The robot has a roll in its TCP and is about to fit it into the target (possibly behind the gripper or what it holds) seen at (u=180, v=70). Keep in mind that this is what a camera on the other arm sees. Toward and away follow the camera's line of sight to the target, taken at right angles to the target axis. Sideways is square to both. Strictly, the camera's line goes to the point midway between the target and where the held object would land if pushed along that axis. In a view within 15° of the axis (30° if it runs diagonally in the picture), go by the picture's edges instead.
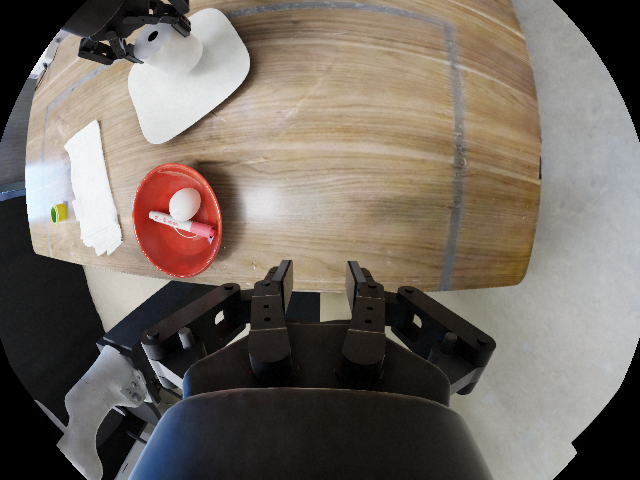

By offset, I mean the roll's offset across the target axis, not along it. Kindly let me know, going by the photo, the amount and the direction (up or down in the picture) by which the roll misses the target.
Up, 19 mm

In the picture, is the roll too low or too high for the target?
It's too high in the picture.
